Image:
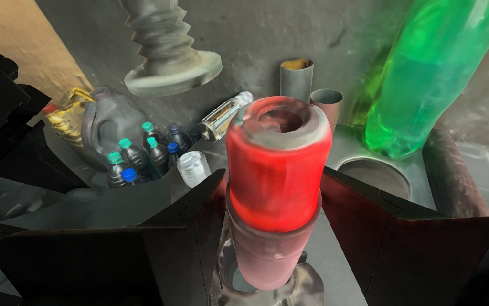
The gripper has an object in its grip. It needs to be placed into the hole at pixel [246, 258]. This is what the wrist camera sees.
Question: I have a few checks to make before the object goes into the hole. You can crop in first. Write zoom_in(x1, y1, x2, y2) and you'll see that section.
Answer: zoom_in(160, 36, 430, 306)
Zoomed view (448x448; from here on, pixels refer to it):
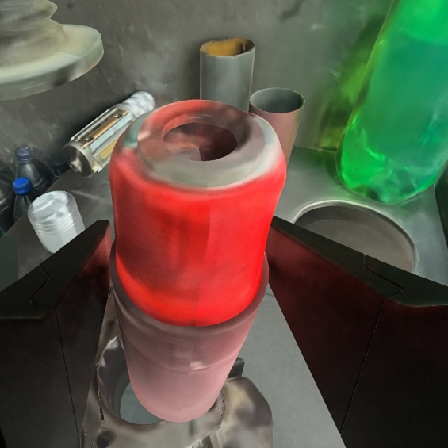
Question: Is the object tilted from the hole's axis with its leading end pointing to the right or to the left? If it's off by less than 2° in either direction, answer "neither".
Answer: left
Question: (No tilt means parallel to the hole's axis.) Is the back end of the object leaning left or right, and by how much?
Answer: Right, 5°
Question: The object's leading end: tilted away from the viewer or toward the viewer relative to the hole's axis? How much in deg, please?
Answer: 2° away
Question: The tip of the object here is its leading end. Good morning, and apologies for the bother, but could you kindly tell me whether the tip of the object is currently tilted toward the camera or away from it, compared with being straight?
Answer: Away
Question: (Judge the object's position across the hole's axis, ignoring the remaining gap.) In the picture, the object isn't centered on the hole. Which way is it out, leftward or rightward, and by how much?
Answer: Rightward, 16 mm
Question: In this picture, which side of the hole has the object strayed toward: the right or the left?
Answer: It has strayed toward the right.
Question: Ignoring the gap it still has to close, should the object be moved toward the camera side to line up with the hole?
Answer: No
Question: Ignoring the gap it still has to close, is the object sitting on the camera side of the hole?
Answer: Yes
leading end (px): [175, 367]
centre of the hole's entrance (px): [144, 369]
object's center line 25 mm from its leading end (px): [177, 348]
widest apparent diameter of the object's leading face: 101 px
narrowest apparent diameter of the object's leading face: 92 px
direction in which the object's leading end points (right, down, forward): [0.03, 0.71, 0.71]
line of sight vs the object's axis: 18°
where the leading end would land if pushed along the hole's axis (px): [175, 370]
